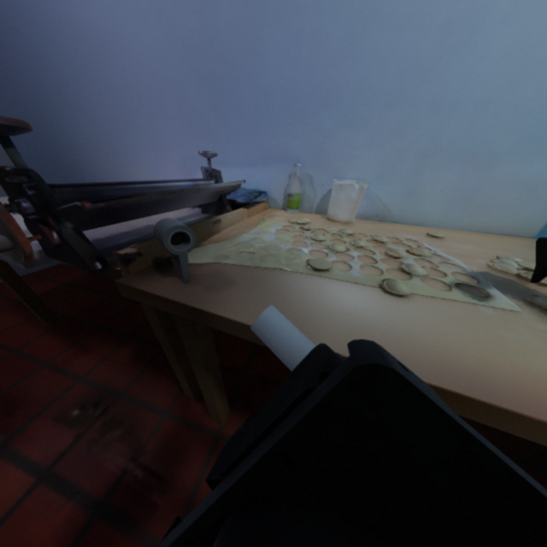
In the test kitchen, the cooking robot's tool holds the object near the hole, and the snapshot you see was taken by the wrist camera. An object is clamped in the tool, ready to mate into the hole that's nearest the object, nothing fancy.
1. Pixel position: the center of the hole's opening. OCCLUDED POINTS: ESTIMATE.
[181, 240]
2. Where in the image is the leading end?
[261, 316]
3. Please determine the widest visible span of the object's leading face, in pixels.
32 px
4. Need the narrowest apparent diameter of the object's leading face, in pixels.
5 px
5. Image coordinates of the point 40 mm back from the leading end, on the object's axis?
[301, 355]
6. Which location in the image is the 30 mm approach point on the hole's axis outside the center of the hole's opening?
[189, 247]
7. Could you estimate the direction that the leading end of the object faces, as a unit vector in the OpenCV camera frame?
[-0.73, -0.63, 0.27]
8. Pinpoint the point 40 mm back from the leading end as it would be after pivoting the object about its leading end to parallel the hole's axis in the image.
[303, 351]
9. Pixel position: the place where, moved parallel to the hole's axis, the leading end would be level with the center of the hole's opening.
[174, 244]
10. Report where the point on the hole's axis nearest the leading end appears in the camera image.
[270, 308]
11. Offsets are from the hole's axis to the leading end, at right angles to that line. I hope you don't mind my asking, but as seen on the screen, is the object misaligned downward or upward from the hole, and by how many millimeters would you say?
Downward, 2 mm
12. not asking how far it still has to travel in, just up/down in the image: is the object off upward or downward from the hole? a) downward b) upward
a
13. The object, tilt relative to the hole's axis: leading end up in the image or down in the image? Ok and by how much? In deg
Up, 21°
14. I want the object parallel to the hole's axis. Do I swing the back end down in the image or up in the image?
Up
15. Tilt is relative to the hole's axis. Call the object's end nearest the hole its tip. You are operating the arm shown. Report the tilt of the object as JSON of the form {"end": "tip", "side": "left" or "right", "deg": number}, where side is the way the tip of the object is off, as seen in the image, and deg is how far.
{"end": "tip", "side": "left", "deg": 6}
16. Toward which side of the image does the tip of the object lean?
Left
